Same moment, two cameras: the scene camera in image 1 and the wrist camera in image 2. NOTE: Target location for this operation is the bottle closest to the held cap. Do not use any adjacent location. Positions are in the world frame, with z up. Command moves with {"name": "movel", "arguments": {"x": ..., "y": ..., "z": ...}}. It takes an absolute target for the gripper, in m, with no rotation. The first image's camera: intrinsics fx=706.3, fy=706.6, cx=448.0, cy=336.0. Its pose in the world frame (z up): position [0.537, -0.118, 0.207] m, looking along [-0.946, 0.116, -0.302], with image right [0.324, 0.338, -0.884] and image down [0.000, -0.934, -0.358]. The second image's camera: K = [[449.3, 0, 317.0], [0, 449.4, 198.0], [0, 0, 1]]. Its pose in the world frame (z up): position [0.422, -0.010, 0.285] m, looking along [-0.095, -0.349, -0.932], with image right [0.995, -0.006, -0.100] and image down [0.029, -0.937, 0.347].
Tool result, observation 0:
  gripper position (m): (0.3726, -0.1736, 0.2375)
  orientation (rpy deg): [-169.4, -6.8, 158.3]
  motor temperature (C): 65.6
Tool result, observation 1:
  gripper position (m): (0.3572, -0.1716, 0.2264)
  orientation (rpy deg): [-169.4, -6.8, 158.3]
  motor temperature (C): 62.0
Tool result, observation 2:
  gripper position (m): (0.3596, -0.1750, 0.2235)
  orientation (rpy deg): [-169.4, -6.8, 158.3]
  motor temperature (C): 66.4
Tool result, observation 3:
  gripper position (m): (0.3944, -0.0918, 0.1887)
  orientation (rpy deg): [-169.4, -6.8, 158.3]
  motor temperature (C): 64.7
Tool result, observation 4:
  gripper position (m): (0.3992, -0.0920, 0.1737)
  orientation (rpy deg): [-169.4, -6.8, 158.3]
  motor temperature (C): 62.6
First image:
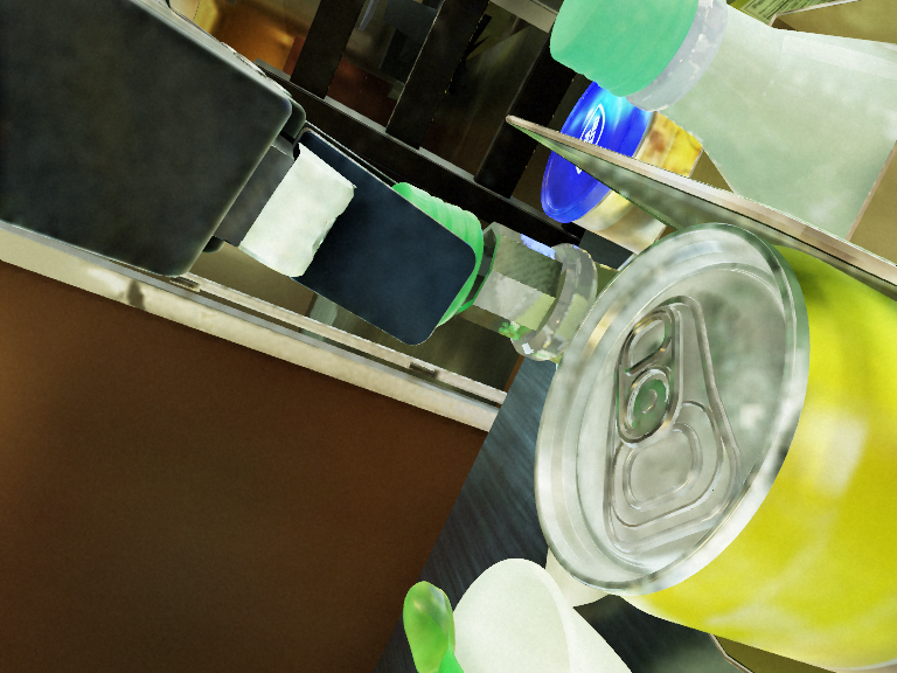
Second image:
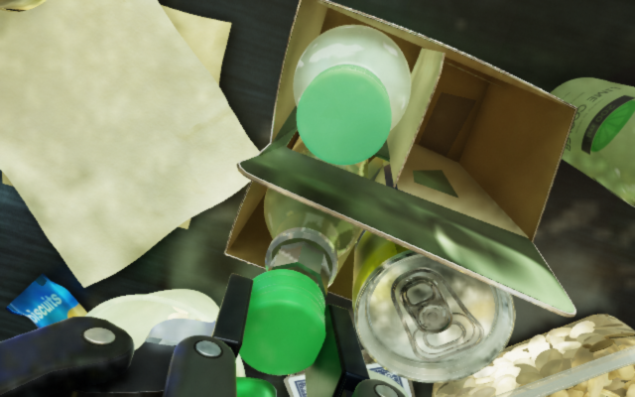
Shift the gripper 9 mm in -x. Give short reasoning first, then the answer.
Now at (0.3992, -0.0920, 0.1737)
Move by (-0.0090, 0.0000, 0.0000)
x: 0.3992 - 0.0090 = 0.3902
y: -0.0920 + 0.0000 = -0.0920
z: 0.1737 + 0.0000 = 0.1737
So: {"name": "movel", "arguments": {"x": 0.3902, "y": -0.0920, "z": 0.1737}}
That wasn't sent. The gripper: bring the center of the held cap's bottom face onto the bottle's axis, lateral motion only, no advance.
{"name": "movel", "arguments": {"x": 0.4022, "y": -0.0896, "z": 0.1737}}
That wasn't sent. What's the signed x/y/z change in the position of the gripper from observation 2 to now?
(0.0396, 0.0830, -0.0498)
